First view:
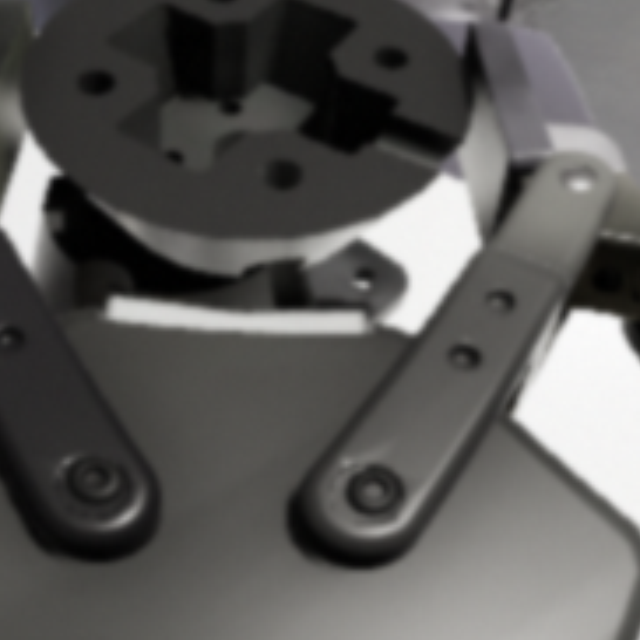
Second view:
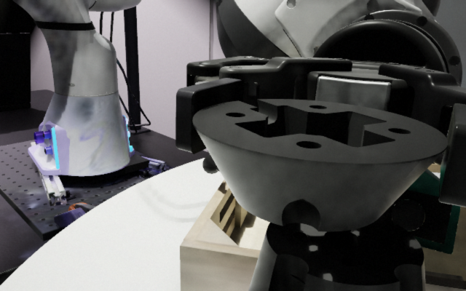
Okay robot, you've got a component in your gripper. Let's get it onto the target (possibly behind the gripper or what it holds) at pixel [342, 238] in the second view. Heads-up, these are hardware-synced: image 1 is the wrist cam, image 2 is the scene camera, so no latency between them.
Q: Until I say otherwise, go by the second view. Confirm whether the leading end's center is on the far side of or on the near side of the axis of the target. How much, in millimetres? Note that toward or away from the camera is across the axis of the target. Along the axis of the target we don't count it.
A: 5.8 mm to the far side
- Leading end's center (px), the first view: (241, 178)
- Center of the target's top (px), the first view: (169, 201)
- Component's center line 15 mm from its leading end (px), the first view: (245, 116)
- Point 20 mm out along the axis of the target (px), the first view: (169, 121)
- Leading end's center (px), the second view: (306, 196)
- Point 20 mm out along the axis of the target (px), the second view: (349, 179)
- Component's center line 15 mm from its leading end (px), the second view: (311, 152)
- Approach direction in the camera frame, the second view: [-0.03, 0.95, 0.31]
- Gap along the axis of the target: 10.1 mm
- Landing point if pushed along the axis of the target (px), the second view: (304, 224)
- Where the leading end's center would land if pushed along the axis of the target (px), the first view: (239, 217)
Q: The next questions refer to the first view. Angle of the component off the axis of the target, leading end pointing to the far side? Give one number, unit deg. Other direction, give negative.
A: 1
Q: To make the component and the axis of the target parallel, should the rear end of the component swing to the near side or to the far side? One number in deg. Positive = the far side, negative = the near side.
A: 1
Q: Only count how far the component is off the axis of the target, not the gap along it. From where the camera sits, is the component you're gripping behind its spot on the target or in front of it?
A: In front
